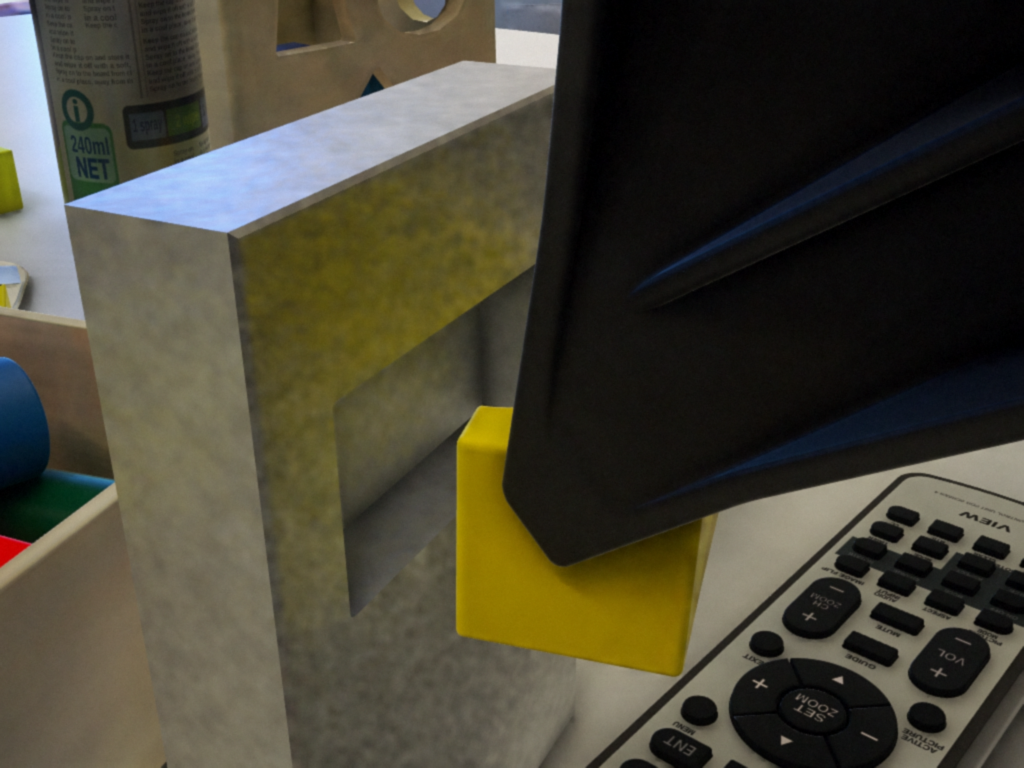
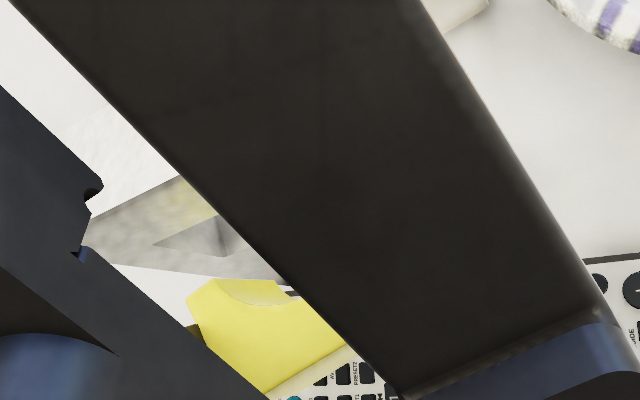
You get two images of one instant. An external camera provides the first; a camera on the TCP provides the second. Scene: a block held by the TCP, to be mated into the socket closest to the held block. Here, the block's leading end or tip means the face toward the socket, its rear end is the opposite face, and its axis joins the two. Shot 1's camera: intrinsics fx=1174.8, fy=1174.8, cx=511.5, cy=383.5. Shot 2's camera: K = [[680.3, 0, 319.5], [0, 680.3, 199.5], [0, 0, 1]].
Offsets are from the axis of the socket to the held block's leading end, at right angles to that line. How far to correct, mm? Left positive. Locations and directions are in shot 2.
2 mm
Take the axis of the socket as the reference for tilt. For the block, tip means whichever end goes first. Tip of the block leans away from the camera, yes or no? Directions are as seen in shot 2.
Yes
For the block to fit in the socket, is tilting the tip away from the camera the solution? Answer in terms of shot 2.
No
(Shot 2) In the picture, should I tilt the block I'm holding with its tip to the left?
No
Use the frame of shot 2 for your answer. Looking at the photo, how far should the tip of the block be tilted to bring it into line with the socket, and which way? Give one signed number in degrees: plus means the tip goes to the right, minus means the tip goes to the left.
11°
